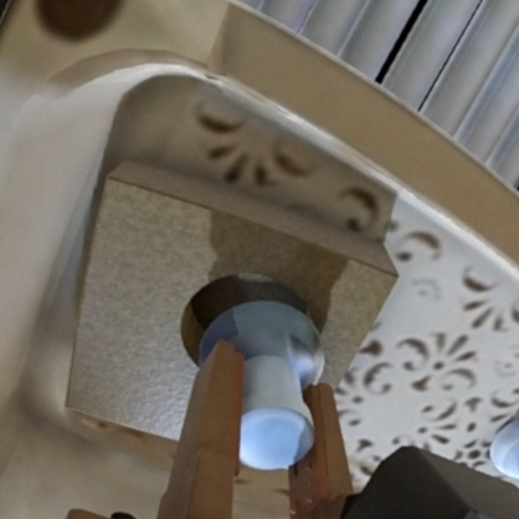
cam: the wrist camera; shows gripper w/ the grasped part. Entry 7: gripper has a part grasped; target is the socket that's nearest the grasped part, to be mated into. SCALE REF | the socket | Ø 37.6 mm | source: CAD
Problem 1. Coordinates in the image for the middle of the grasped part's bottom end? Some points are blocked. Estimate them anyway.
(261, 355)
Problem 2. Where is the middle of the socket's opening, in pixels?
(246, 333)
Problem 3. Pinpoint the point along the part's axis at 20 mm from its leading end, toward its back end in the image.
(266, 402)
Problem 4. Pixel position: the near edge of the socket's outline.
(249, 273)
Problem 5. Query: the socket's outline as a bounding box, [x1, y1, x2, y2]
[180, 273, 313, 386]
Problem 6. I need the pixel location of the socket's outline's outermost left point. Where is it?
(180, 330)
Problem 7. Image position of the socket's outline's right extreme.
(312, 337)
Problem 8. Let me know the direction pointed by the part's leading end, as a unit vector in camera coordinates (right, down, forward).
[-0.11, -0.57, 0.82]
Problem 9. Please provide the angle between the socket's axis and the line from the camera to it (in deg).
32
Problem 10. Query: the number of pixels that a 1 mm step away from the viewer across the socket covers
3.0
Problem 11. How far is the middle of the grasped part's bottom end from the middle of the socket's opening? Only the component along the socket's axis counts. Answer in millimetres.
7 mm
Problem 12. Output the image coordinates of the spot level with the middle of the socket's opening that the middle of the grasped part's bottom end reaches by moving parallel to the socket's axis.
(261, 340)
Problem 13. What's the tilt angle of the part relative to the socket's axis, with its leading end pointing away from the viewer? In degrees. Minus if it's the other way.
1
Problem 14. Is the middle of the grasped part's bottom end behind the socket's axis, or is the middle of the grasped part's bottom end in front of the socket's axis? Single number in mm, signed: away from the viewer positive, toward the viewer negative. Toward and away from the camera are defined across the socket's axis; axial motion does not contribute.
2
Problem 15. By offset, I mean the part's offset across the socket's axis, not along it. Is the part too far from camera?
Yes
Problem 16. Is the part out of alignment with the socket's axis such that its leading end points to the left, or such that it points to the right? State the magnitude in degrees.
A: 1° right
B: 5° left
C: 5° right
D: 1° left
B
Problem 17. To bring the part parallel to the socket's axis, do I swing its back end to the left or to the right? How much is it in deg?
5° left
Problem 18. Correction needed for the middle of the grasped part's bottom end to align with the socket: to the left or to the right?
Left
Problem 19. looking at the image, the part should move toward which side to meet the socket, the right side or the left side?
the left side
